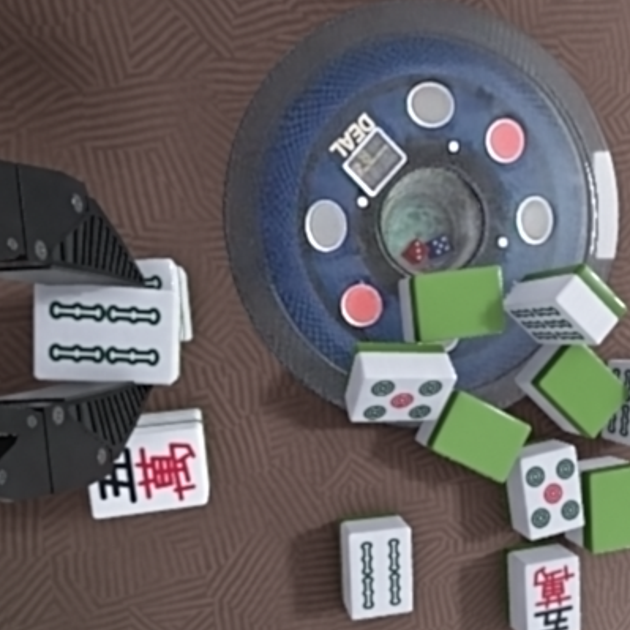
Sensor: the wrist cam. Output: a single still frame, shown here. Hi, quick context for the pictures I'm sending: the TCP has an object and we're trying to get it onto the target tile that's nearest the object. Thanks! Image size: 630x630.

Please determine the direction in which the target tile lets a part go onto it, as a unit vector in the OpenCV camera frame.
[-0.17, -0.10, 0.98]
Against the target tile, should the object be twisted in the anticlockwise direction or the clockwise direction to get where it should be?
anticlockwise
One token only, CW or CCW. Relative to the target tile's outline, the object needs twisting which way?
CCW
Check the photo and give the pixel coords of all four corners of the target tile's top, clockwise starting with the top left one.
(47, 262), (172, 258), (180, 342), (58, 349)
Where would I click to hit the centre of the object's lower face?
(120, 334)
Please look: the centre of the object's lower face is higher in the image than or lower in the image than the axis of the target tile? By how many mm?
Lower, 13.0 mm
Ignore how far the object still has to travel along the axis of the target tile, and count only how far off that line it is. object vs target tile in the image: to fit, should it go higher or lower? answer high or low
high
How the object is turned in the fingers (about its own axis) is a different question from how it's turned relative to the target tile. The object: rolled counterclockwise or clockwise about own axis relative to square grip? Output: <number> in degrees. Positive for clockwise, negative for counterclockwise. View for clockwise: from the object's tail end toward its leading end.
6
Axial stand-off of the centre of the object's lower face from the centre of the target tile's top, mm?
Can't tell exactly when looking along the axis: probably 0 to 9 mm. A side view would help.
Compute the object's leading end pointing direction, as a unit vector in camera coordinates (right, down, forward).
[-0.17, -0.10, 0.98]
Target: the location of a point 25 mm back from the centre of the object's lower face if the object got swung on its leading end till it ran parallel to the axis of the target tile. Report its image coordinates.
(105, 334)
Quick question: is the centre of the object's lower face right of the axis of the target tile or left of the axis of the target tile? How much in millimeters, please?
Right, 1.7 mm
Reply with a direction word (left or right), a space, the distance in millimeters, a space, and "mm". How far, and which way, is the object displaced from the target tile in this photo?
right 1.7 mm
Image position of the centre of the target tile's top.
(115, 303)
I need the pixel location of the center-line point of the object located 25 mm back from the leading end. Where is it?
(105, 334)
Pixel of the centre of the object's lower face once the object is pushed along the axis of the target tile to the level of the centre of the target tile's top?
(121, 334)
